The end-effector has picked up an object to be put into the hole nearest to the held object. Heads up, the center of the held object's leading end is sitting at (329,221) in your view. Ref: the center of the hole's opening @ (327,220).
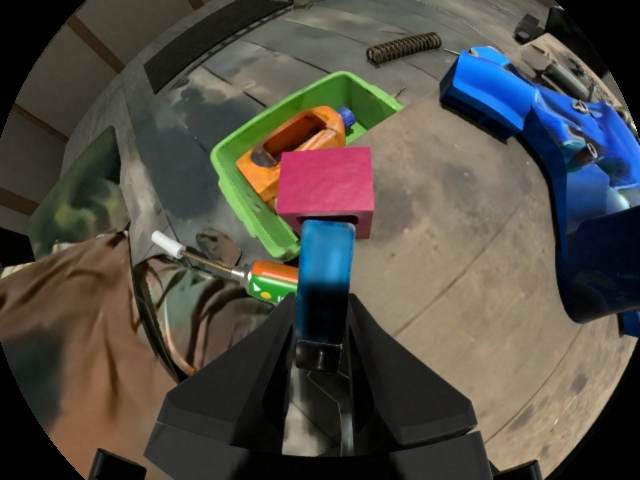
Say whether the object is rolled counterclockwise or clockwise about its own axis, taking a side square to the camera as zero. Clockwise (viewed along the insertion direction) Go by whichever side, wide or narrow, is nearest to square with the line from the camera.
Counterclockwise

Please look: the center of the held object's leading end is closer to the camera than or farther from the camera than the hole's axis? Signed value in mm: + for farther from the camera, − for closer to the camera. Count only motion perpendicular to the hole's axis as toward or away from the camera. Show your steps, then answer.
Leading end at (329,221), hole at (327,220)
Gap along the axis ≈ 1.6 mm
Pushed straight in, it lands at (329,218)
Its miss has a component of 2.3 px closer to the camera
Scale that way ≈ 0.61 px/mm
Offset = 2.3 / 0.61 = 3.8 mm
Answer: -3.8

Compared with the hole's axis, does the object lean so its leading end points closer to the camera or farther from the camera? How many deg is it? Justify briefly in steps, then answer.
If it were straight, the object would be seen about 73° from end-on
It's seen about 86° from end-on
Its rear end leans 86 - 73 = 13° farther from the camera, so its leading end points closer to the camera
Answer: Closer, 13°

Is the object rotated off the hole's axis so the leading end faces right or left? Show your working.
Leading end at (329,221)
50 mm back along its center line: (320,322)
If it were straight, that would be at (327,329)
The difference has a component of 7.2 px left
At about 2.11 px/mm, that's 7.2 / 2.11 = 3.4 mm
Its rear end leans asin(3.4 / 50) = 4° that way, so its leading end points right
Answer: Right

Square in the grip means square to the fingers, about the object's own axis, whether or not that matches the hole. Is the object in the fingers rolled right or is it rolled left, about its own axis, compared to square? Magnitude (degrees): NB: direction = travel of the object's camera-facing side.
Left, 8°

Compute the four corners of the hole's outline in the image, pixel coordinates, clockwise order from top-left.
(293,216), (358,214), (358,224), (302,225)

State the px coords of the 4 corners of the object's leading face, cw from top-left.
(302,218), (355,223), (355,224), (307,220)

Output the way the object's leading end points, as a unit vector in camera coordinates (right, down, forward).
[0.09, -1.00, -0.01]

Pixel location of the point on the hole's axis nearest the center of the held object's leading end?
(327,223)
